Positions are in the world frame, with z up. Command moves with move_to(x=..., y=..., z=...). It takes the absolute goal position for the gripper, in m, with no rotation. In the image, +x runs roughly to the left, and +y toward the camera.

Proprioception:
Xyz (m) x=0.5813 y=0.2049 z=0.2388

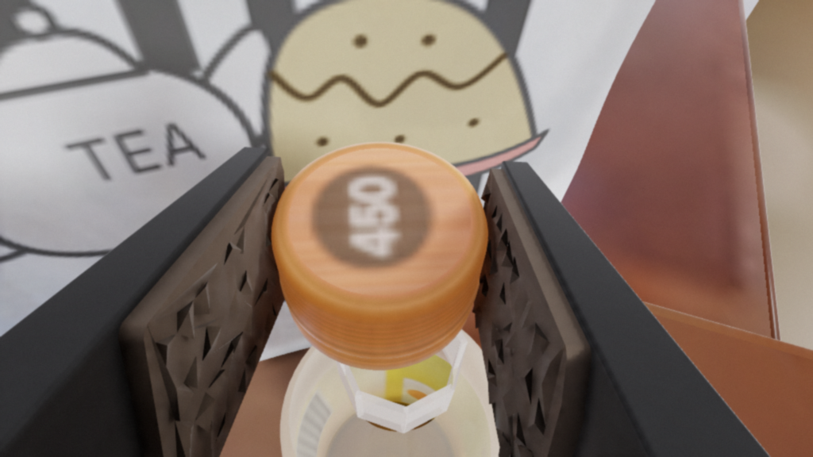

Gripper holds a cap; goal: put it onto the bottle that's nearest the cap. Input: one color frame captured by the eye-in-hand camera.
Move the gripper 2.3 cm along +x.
move_to(x=0.6043, y=0.2049, z=0.2388)

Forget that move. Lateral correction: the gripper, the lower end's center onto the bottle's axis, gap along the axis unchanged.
move_to(x=0.5768, y=0.2084, z=0.2388)
